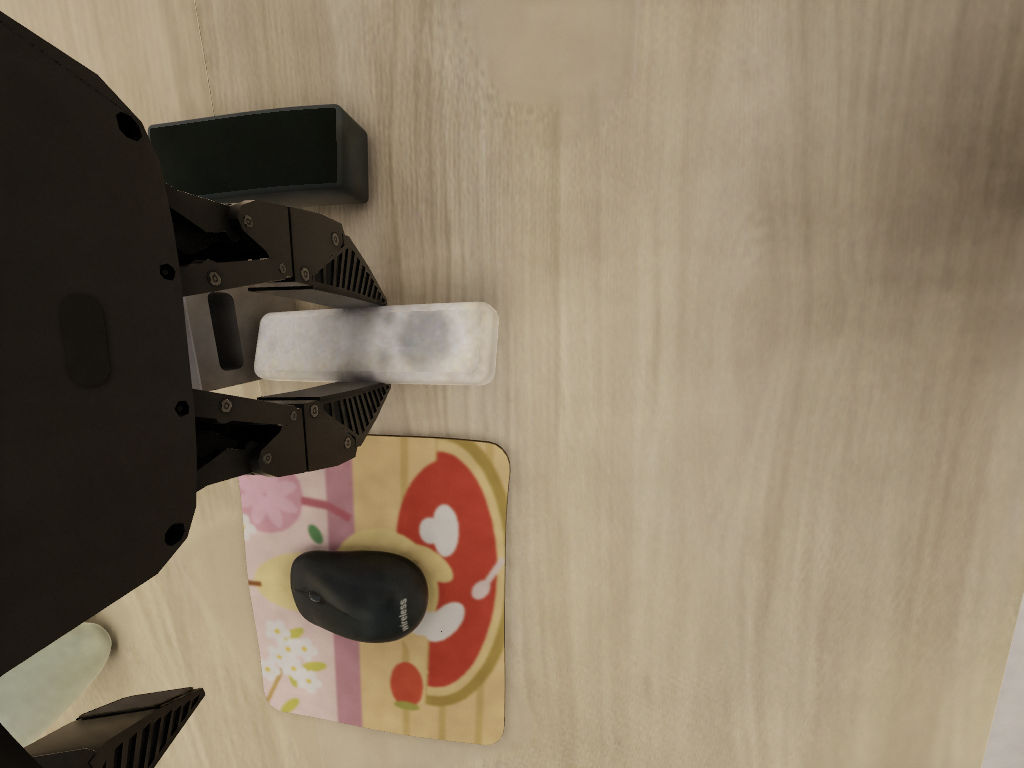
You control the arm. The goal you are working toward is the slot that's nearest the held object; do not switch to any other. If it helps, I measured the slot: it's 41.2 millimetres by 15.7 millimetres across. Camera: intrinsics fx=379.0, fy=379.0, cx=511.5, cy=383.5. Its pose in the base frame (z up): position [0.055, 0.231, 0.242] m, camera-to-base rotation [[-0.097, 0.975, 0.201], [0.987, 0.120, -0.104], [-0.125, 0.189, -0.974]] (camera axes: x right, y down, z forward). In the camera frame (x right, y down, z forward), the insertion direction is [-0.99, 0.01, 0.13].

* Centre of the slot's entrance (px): (226, 331)
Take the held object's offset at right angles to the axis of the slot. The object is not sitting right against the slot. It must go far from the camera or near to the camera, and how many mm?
Near to the camera, by 20.0 mm.
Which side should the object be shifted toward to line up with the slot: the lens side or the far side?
the lens side
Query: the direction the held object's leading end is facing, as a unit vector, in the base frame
[0.14, -0.97, -0.20]
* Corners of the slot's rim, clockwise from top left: (206, 291), (232, 292), (244, 367), (220, 372)
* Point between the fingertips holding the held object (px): (364, 344)
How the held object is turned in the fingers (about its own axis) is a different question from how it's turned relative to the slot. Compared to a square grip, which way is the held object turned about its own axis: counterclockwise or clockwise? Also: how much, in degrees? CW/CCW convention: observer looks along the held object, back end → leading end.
Clockwise, 13.8 degrees
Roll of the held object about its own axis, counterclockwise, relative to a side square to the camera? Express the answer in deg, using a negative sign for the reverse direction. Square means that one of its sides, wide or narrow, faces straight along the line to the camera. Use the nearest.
-14.2
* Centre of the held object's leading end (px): (264, 346)
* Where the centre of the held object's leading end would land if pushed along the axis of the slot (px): (257, 346)
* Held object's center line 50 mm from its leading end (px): (331, 345)
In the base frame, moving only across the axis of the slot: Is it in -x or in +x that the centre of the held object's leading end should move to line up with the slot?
-x
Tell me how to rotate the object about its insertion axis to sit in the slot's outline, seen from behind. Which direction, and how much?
Counterclockwise, 18.7 degrees
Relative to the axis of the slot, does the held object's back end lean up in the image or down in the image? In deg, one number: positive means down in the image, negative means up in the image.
0.1
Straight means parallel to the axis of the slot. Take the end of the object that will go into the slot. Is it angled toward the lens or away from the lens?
Away from the lens
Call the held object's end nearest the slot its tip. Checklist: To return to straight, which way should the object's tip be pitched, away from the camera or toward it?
The tip should be pitched 11.6° toward the camera.
